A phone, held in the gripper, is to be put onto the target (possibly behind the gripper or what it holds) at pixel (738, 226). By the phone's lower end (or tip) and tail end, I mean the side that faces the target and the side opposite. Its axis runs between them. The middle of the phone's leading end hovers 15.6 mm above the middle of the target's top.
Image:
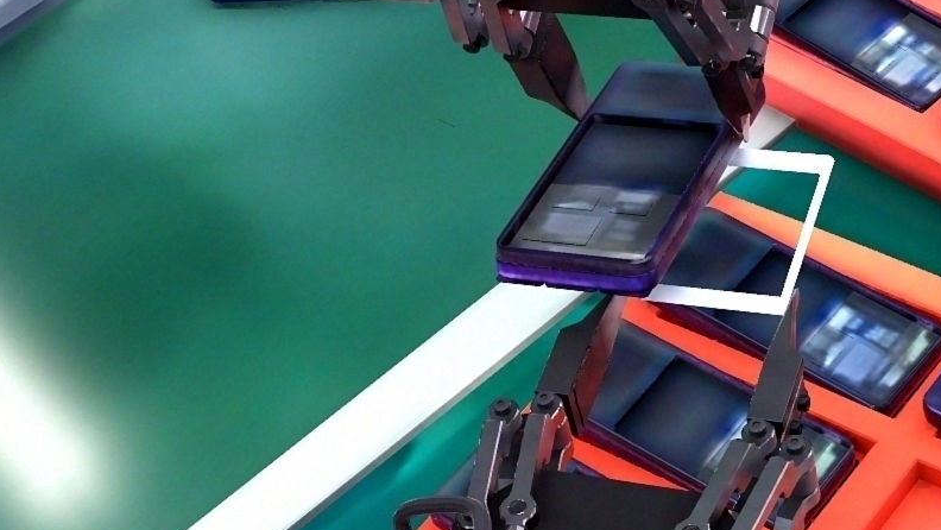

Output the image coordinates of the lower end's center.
(637, 185)
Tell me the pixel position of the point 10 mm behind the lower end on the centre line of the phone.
(634, 159)
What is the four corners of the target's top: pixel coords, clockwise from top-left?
(695, 144), (836, 156), (785, 315), (636, 299)
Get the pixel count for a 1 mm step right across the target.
3.1
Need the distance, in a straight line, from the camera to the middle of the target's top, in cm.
75.0 cm
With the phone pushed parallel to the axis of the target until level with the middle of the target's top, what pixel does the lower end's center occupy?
(644, 219)
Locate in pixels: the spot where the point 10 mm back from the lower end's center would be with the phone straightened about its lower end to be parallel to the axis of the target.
(632, 163)
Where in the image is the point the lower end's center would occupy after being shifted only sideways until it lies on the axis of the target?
(732, 192)
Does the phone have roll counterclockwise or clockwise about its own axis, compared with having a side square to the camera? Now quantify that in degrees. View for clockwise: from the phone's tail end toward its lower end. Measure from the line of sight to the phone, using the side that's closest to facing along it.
Clockwise, 22°
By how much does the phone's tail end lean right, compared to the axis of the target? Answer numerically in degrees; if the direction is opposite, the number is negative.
5
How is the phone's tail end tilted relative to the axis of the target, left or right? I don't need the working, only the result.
Right
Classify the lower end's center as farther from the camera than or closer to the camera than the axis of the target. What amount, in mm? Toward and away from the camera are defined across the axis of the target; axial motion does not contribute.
Farther, 12.1 mm
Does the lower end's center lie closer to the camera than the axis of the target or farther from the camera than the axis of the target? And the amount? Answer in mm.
Farther, 12.1 mm
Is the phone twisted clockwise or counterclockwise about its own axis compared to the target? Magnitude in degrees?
Clockwise, 1°
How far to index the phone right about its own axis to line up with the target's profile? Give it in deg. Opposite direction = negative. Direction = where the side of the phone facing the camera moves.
1
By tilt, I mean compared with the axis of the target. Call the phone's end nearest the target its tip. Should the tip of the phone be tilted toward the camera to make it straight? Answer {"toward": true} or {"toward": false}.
{"toward": false}
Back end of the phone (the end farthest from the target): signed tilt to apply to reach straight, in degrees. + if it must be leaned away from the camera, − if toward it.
-12°
